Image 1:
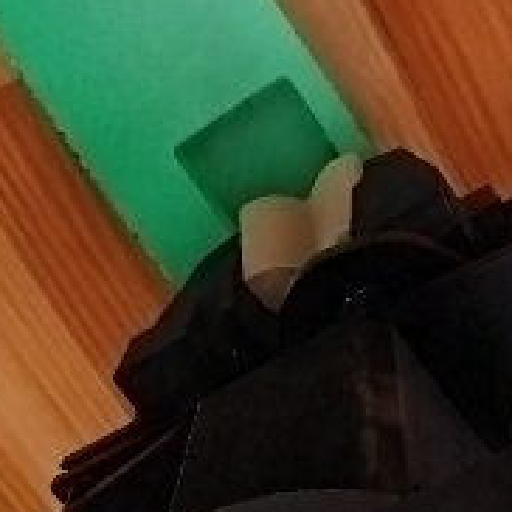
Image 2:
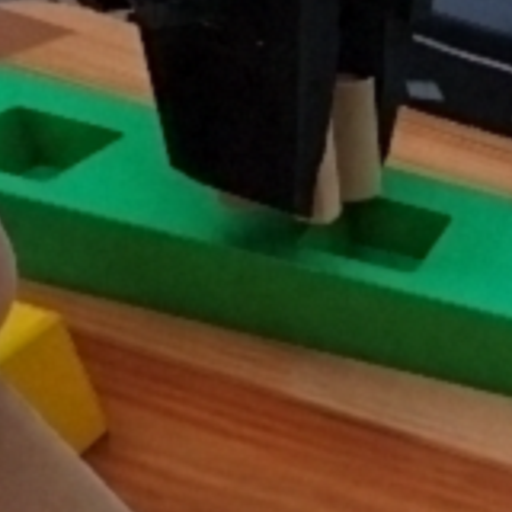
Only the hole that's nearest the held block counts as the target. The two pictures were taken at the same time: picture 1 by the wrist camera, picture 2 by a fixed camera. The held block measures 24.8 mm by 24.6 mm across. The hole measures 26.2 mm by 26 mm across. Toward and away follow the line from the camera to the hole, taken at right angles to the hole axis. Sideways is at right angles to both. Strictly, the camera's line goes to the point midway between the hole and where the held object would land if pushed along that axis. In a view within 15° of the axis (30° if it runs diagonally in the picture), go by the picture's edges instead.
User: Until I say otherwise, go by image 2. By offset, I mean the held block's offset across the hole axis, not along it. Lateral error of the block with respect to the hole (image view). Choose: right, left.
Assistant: Left

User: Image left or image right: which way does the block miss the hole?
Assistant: Image left

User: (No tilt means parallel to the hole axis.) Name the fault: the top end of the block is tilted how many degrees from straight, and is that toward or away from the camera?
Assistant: 12 degrees away from the camera

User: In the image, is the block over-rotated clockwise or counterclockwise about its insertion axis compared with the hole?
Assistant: clockwise

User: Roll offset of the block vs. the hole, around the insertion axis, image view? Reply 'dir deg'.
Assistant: cw 4
